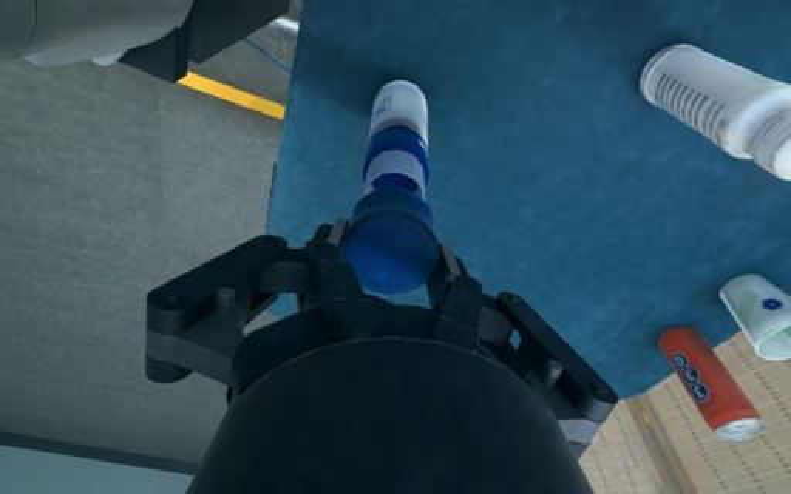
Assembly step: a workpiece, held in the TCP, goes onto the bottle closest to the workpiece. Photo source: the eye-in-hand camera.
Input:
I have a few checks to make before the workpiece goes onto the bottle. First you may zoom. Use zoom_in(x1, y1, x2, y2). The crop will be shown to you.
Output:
zoom_in(270, 120, 460, 310)
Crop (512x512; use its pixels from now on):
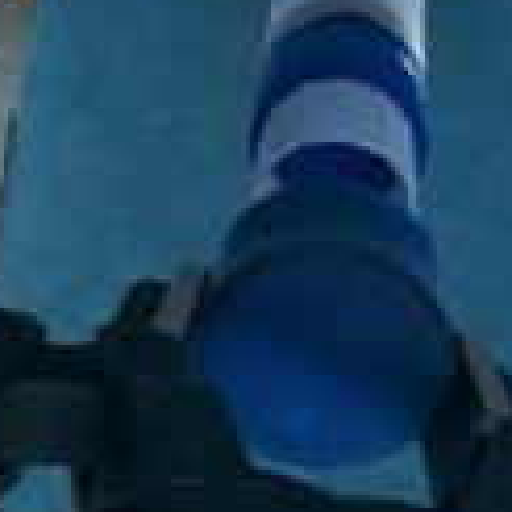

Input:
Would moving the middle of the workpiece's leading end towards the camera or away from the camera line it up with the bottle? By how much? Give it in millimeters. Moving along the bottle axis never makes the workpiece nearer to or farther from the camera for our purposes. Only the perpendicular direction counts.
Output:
away, 3.1 mm

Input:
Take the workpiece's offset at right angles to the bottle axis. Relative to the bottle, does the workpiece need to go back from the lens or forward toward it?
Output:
Back from the lens, 3.1 mm.
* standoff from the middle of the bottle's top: 33.7 mm
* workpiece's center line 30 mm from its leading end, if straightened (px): (321, 379)
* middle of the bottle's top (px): (333, 209)
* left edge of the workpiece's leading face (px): (215, 275)
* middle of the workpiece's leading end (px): (328, 283)
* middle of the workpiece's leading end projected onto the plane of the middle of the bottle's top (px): (333, 198)
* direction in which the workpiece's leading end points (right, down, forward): [0.03, -0.54, 0.84]

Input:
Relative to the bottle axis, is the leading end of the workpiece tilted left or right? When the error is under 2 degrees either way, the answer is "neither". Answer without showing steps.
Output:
neither

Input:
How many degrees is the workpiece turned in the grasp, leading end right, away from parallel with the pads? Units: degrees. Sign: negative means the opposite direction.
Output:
0
